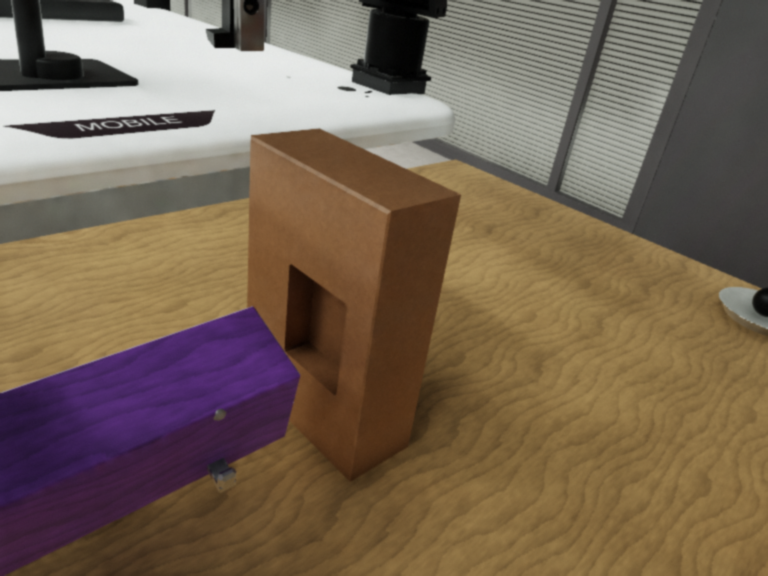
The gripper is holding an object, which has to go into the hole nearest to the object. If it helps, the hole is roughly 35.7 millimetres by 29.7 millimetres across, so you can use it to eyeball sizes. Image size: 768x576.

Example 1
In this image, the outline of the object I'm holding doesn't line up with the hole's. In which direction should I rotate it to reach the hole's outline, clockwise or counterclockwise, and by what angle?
Counterclockwise, 16°.

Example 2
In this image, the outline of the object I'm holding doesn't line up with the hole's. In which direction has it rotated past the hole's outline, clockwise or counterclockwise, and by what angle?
Clockwise, 16°.

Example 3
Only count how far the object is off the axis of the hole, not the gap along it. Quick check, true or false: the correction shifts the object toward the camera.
False

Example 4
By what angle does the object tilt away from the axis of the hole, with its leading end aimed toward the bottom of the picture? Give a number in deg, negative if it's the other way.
-1

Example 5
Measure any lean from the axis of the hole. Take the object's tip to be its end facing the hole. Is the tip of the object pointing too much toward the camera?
Yes

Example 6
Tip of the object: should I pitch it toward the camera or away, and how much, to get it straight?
Away, 6°

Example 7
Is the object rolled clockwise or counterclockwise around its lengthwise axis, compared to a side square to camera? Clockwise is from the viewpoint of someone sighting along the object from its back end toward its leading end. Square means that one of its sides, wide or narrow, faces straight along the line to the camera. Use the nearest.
counterclockwise
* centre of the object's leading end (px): (270, 372)
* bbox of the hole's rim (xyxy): [284, 262, 347, 396]
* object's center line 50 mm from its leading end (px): (97, 445)
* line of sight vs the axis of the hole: 58°
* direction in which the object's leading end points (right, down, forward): [0.78, -0.29, 0.55]
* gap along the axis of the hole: 19.9 mm
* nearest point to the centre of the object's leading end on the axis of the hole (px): (260, 349)
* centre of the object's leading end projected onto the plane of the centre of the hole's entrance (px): (322, 351)
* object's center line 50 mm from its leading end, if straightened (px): (100, 441)
